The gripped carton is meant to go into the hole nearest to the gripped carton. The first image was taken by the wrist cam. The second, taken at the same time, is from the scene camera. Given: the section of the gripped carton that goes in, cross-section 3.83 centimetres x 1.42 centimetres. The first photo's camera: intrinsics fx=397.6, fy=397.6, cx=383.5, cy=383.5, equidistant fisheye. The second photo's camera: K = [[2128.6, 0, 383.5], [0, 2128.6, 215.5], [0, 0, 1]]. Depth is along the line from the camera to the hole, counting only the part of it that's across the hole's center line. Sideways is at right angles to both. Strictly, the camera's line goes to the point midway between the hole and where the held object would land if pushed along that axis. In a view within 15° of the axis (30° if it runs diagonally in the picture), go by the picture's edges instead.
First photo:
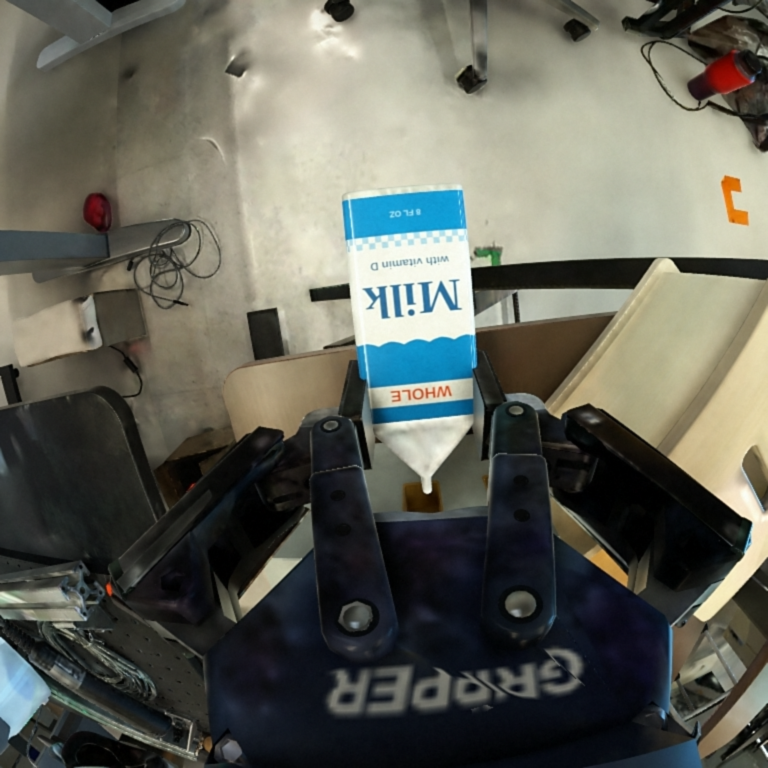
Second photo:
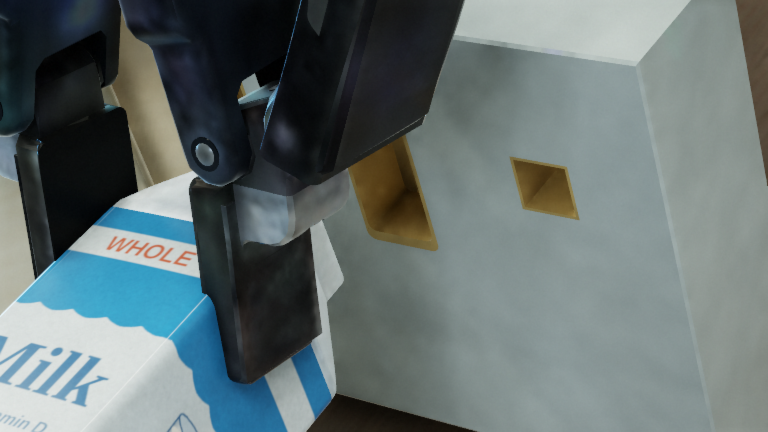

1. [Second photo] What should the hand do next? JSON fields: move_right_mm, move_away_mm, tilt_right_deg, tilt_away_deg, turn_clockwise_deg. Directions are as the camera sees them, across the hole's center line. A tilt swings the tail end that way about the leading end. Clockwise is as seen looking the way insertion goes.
{"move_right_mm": 2.8, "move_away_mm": 0.1, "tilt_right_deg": 0, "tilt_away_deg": -1, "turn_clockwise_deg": 2}
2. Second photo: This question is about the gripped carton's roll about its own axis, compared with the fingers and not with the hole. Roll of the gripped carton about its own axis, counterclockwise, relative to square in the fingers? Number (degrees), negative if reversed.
2.3
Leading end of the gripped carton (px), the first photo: (423,471)
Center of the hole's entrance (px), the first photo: (422,507)
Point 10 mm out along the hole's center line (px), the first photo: (420,487)
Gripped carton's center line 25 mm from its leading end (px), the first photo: (419,414)
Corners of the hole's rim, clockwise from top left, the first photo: (404,485), (437,482), (444,533), (404,536)
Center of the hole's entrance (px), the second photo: (377,156)
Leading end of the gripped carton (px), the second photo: (313,204)
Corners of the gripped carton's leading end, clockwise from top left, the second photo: (276,124), (290,127), (348,280), (334,277)
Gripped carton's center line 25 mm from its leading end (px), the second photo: (235,288)
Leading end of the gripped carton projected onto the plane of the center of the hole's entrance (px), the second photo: (367,146)
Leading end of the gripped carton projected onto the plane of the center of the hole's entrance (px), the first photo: (427,509)
